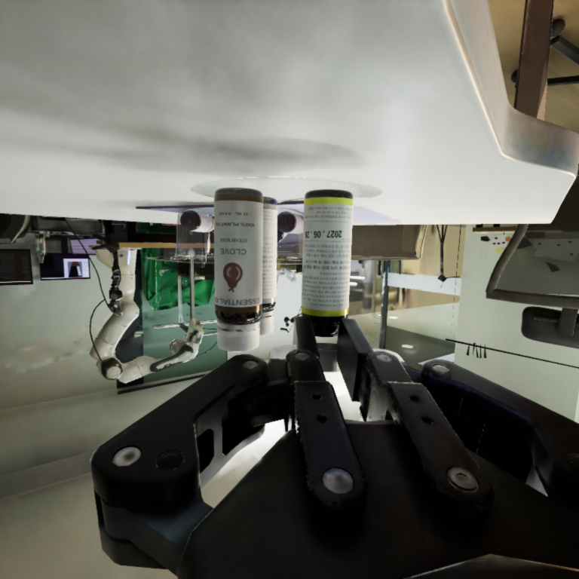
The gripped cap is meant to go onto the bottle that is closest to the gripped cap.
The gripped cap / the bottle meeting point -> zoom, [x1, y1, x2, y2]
[270, 300, 370, 400]
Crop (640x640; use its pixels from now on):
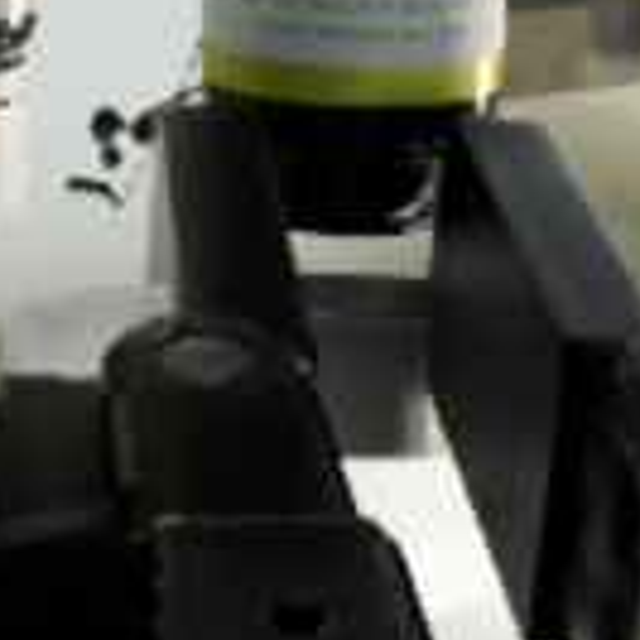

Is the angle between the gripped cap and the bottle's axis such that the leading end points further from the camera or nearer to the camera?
further

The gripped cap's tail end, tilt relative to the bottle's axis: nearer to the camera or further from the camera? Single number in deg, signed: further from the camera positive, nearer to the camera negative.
-17

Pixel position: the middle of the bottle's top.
(344, 210)

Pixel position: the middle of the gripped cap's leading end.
(320, 275)

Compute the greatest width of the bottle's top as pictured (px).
201 px

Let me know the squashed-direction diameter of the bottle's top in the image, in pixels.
51 px

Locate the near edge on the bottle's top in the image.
(343, 237)

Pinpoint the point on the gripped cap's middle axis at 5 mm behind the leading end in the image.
(318, 338)

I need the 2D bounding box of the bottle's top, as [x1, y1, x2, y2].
[244, 185, 445, 237]

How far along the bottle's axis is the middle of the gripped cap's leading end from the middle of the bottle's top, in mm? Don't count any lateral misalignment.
5.3 mm

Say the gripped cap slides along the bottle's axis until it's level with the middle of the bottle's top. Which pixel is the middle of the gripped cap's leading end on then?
(322, 210)
